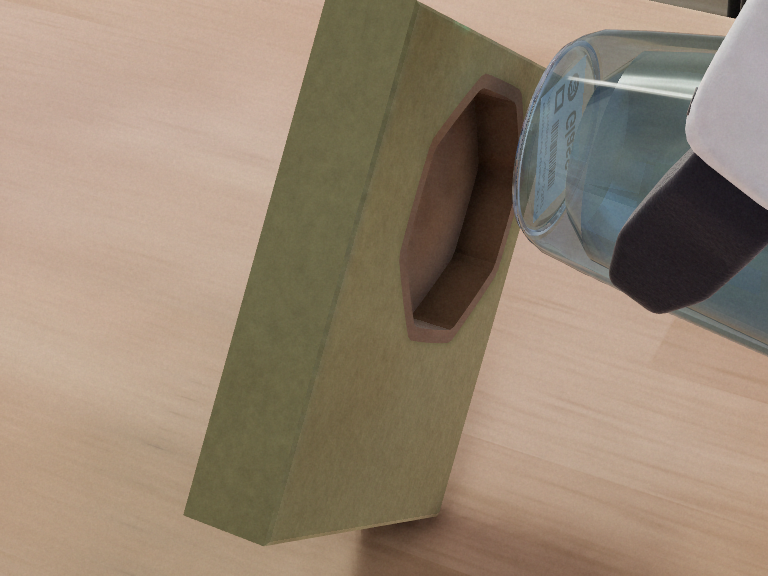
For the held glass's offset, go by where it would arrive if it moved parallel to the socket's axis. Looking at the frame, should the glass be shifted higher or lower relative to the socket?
Lower

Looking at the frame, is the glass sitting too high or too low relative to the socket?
Too high

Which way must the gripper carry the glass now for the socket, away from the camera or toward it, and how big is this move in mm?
Toward the camera, 10.5 mm.

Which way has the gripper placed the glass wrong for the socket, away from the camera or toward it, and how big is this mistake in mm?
Away from the camera, 10.5 mm.
